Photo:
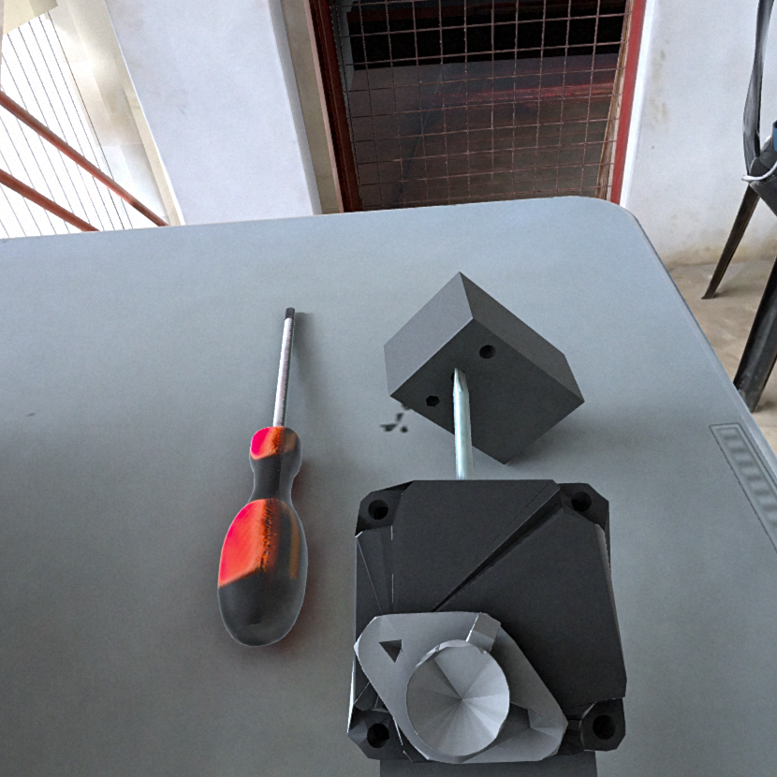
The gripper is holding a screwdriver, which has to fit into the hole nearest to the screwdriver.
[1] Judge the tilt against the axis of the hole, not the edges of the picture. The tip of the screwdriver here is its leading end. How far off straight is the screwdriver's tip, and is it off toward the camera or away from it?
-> 9°, toward the camera
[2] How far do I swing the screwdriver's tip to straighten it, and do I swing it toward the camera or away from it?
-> 9°, away from the camera
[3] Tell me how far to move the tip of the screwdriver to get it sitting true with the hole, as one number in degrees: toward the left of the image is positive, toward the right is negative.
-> 8°
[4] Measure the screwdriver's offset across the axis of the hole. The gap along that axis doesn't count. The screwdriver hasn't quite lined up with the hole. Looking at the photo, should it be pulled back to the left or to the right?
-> It should be pulled back to the left.
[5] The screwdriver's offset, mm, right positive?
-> 1 mm
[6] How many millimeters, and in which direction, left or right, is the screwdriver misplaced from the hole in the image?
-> 1 mm, right
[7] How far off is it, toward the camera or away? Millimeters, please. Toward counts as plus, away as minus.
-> +5 mm
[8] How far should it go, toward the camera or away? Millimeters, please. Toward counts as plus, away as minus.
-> -5 mm
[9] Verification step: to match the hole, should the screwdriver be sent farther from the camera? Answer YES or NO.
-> YES
